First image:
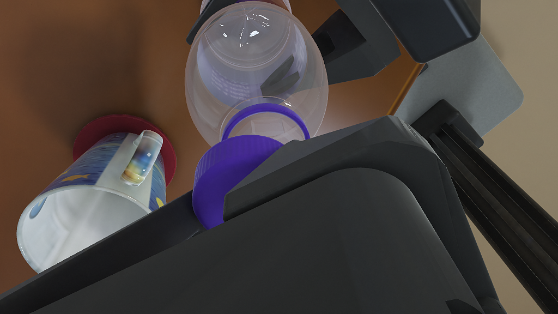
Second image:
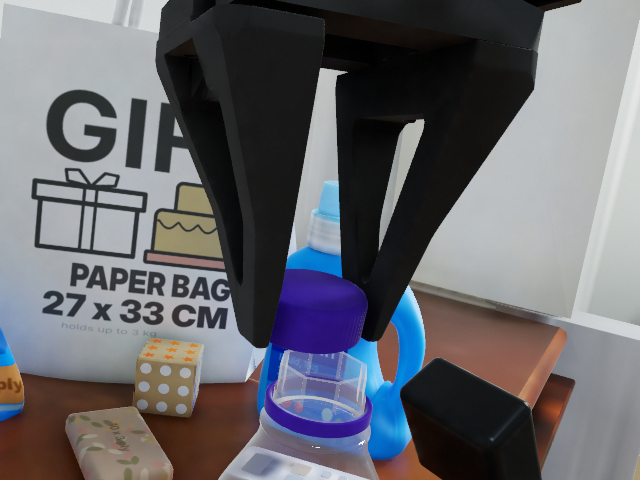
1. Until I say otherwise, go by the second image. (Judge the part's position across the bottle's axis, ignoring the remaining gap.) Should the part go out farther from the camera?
No
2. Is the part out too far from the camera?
Yes
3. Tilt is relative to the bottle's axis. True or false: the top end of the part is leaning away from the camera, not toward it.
False
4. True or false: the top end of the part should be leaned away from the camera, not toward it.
True
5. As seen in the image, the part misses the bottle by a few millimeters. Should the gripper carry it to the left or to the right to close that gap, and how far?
To the right, 6.4 mm
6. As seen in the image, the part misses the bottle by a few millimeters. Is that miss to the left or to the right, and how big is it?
To the left, 6.4 mm
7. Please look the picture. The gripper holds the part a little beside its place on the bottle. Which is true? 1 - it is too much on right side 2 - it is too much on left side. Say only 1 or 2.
2
